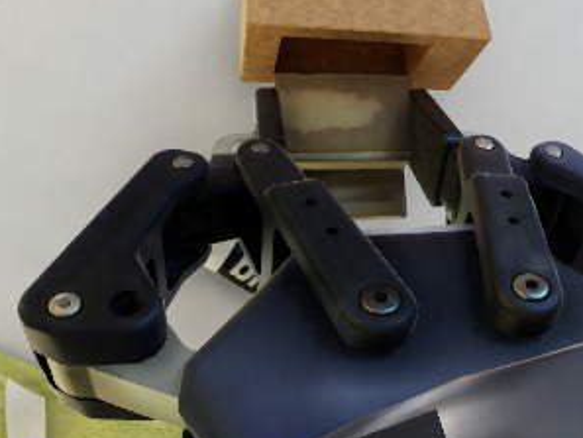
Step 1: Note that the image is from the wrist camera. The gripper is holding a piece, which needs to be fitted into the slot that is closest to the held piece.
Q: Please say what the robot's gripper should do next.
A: Tilt the piece's rear end 5 deg to the near side, pivoting on its leading end. Shift the piece 4 mm right and 9 mm to the near side. Then push it straight in.

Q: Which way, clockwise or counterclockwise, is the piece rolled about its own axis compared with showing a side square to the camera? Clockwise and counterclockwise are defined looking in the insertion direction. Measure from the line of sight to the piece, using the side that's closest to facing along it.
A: Clockwise

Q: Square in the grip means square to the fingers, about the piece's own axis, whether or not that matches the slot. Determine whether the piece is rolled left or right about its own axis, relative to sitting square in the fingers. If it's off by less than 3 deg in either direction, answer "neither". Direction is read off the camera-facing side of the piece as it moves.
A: neither
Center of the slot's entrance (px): [350, 59]
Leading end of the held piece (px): [339, 84]
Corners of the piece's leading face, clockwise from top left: [275, 71], [411, 73], [393, 96], [269, 95]
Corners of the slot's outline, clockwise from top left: [281, 36], [431, 45], [408, 80], [273, 73]
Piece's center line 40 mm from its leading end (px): [346, 208]
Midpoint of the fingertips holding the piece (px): [339, 112]
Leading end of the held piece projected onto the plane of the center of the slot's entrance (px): [338, 75]
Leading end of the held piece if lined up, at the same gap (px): [351, 69]
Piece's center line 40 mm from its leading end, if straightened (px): [346, 206]
